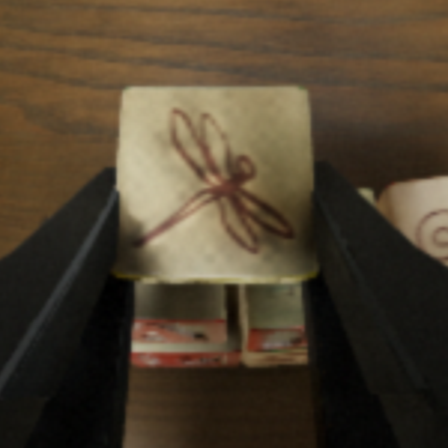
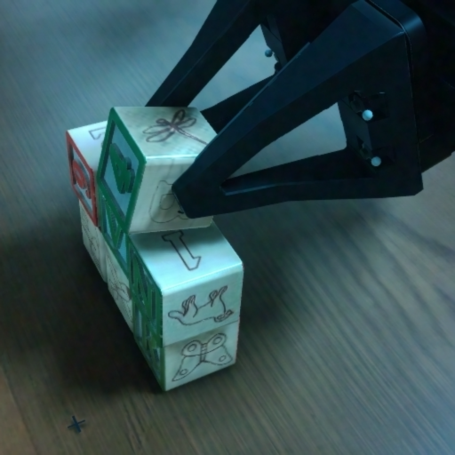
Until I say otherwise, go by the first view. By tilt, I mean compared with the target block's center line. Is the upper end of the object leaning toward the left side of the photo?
Yes
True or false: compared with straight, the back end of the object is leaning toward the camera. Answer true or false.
true
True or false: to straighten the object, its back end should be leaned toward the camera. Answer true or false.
false
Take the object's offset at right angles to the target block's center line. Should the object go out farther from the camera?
No
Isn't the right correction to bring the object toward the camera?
Yes
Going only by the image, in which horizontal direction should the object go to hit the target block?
Leftward
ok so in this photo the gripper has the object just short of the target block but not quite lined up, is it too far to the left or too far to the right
too far to the right
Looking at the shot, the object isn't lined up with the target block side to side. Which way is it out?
Right
